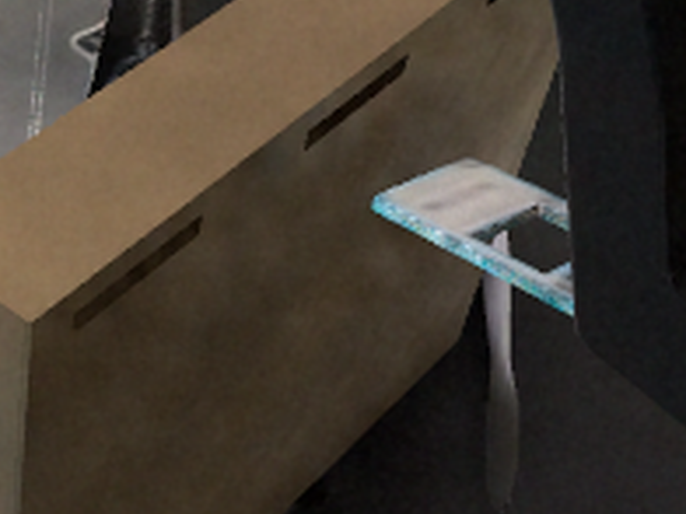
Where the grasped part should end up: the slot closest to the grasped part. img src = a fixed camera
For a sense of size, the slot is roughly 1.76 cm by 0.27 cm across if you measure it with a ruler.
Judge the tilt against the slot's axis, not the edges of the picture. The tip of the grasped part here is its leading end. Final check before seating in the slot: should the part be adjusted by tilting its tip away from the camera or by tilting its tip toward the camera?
It should be adjusted by tilting its tip 13.6° toward the camera.
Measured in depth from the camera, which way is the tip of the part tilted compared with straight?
Away from the camera
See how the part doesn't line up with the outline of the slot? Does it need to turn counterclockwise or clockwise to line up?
counterclockwise
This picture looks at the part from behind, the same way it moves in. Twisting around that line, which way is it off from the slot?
Clockwise.
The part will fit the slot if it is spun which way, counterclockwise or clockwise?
counterclockwise
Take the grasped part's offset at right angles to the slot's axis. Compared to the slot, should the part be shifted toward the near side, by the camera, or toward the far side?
Toward the near side, 8.2 mm.
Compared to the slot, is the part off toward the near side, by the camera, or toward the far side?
Toward the far side, 8.2 mm.
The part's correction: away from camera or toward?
Toward the camera.
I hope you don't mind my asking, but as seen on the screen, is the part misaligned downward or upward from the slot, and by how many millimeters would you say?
Downward, 3.9 mm
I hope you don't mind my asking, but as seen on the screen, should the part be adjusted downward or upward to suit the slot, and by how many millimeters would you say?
Upward, 3.9 mm
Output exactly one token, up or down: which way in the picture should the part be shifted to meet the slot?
up
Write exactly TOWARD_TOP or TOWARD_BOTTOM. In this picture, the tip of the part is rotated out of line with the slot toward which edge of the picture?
TOWARD_BOTTOM
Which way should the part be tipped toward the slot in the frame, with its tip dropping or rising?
rising
